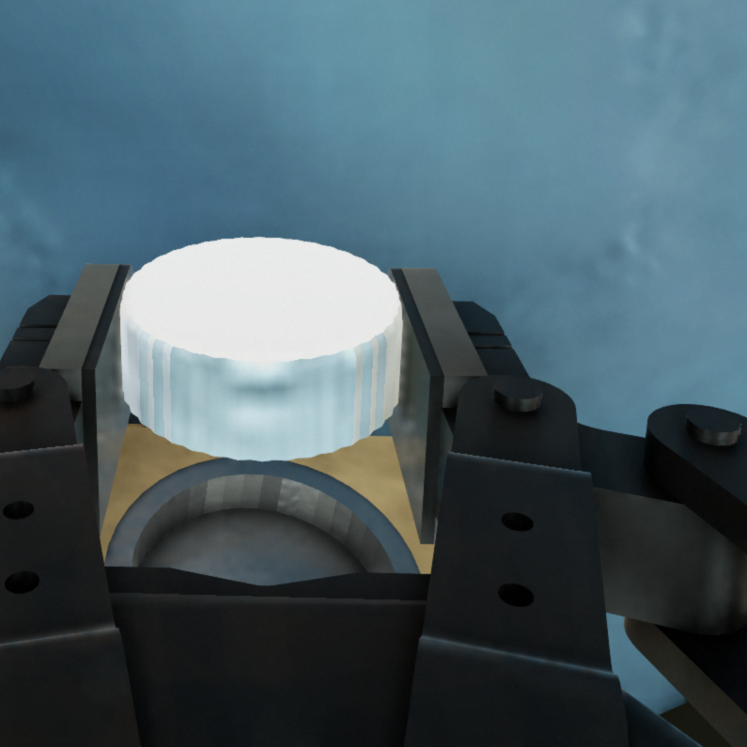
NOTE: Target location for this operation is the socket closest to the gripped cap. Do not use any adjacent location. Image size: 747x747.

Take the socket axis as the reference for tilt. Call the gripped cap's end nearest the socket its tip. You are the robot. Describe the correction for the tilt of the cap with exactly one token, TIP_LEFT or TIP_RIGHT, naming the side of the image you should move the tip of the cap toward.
TIP_LEFT
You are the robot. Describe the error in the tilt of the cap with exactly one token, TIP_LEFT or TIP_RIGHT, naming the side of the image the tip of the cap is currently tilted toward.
TIP_RIGHT
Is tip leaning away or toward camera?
toward
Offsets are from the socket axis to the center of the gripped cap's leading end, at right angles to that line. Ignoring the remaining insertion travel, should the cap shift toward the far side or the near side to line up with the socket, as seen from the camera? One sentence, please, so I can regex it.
It should shift toward the near side.
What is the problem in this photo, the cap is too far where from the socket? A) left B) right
A
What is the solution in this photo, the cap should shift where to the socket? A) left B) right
B
